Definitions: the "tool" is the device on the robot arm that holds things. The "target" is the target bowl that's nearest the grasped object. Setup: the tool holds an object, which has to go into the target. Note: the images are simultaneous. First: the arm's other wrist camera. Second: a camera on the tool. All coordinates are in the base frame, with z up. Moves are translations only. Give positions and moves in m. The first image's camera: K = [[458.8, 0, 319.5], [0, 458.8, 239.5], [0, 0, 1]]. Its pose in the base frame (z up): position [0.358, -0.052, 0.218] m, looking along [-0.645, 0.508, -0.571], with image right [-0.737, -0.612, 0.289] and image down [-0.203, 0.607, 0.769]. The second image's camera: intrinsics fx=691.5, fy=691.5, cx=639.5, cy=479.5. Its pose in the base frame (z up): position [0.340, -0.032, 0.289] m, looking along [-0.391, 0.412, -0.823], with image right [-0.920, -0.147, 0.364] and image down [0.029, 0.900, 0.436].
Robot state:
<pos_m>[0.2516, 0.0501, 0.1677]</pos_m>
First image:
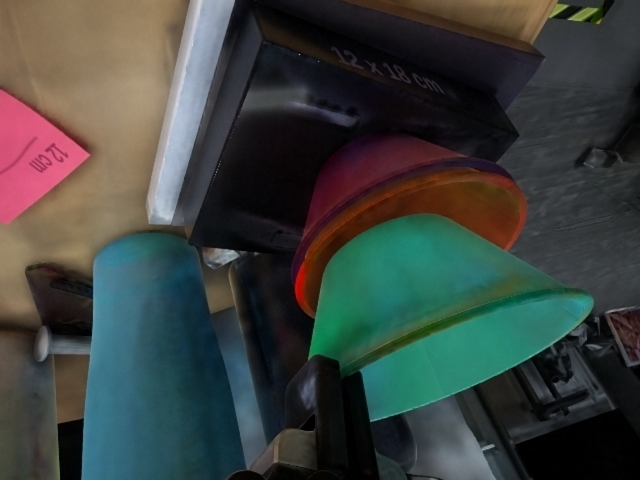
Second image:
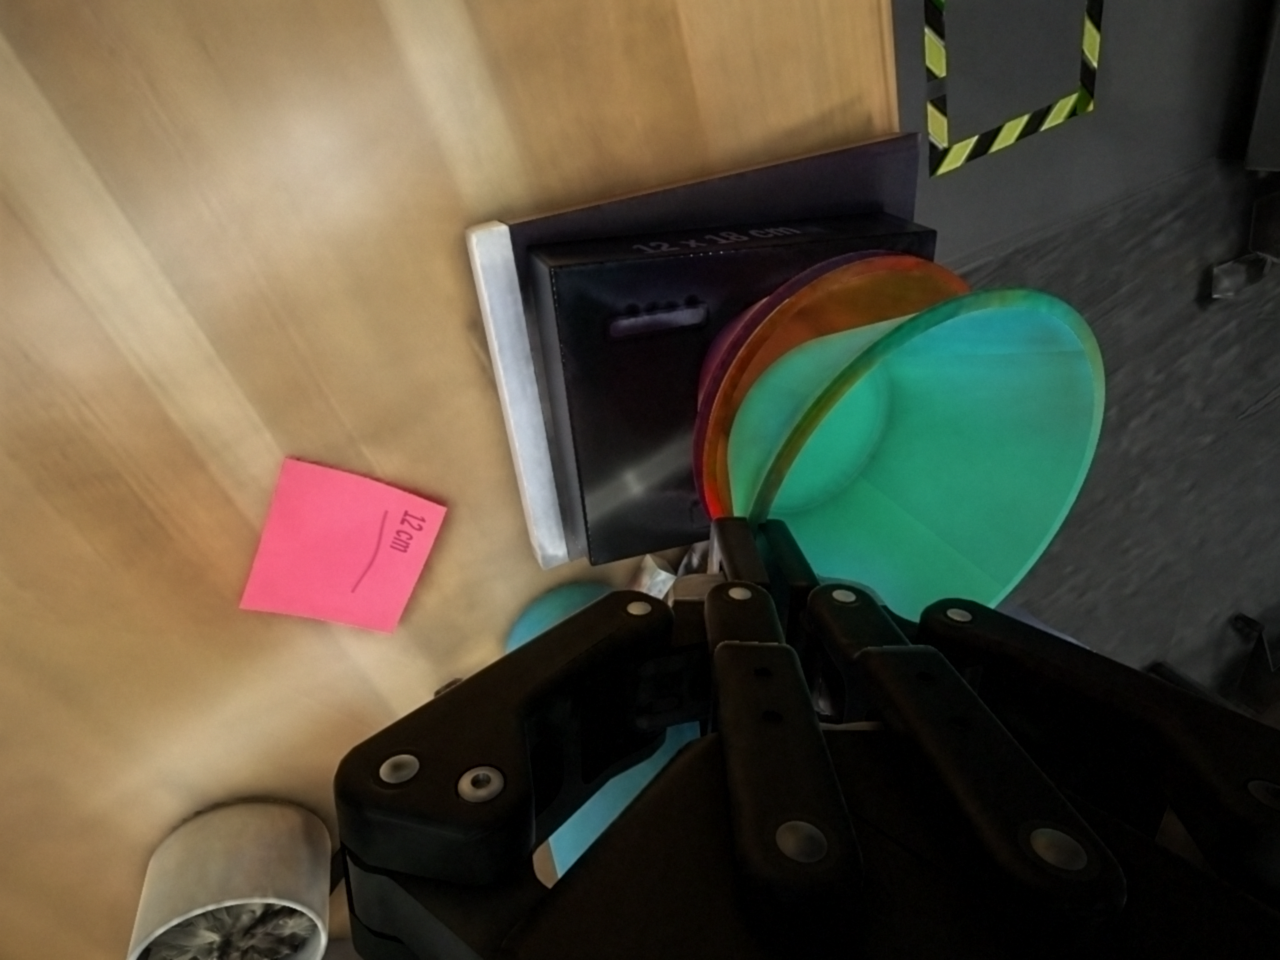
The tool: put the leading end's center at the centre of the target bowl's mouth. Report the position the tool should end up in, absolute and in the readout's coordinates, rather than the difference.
[0.2260, 0.0541, 0.1637]
